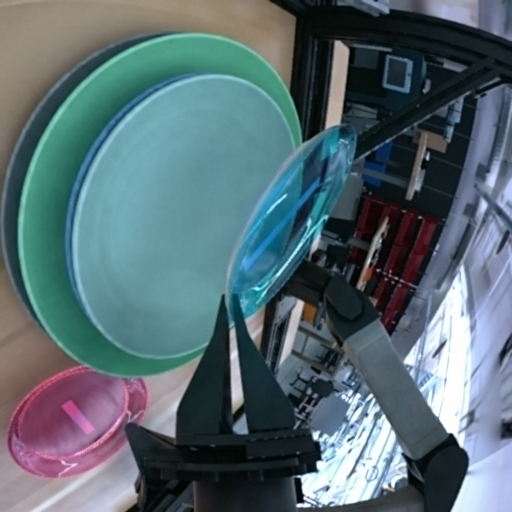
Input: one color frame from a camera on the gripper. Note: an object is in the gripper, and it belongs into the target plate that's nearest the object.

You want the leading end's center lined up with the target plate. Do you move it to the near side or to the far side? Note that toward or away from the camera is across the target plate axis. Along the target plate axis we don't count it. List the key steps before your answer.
Leading end at (285, 219), target plate at (221, 230)
Gap along the axis ≈ 26.3 mm
Pushed straight in, it lands at (256, 208)
Its miss has a component of 24.0 px to the far side
Scale that way ≈ 0.79 px/mm
Offset = 24.0 / 0.79 = 30.4 mm
Answer: near side

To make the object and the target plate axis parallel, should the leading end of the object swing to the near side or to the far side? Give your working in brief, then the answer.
If it were straight, the object would be seen about 65° from end-on
It's seen about 74° from end-on
Its rear end leans 74 - 65 = 9° to the far side, so its leading end points to the near side
Answer: far side

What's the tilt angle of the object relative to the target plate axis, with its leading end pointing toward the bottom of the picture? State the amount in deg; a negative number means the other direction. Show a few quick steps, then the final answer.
Leading end at (285, 219)
10 mm back along its center line: (297, 226)
If it were straight, that would be at (297, 223)
The difference has a component of 2.5 px toward the bottom of the picture
At about 1.42 px/mm, that's 2.5 / 1.42 = 1.8 mm
Its rear end leans asin(1.8 / 10) = 10° that way, so its leading end points toward the top of the picture
Answer: -10
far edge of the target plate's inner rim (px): (279, 246)
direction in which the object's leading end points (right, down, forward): [-0.79, -0.54, 0.30]
